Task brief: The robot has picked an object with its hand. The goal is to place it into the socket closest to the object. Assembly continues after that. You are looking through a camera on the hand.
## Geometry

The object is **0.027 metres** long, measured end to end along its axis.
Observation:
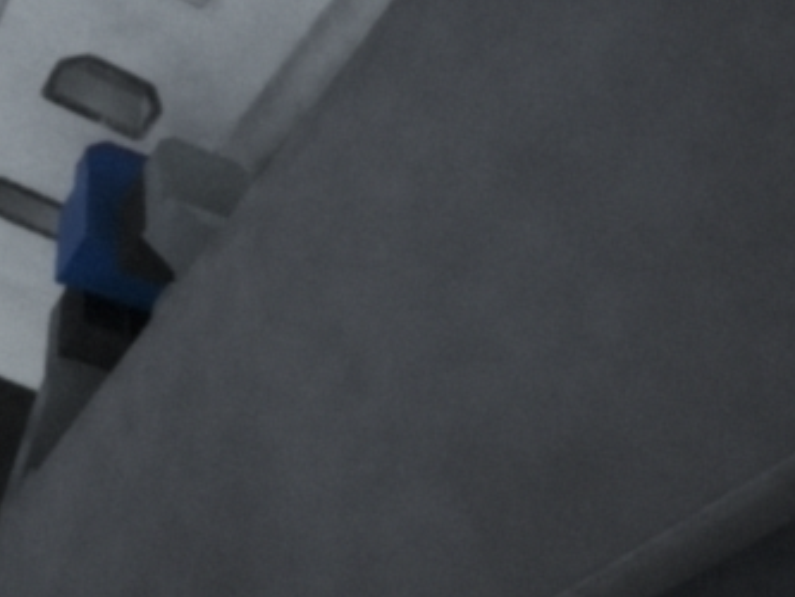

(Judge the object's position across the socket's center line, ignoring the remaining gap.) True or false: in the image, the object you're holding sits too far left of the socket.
False

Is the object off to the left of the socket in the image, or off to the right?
It's off to the right.

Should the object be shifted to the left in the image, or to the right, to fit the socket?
It should be shifted to the left.

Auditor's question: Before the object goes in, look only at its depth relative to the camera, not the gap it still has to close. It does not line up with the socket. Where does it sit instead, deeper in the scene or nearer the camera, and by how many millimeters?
Deeper in the scene, 3.1 mm

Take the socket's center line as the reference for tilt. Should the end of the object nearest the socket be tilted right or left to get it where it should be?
right
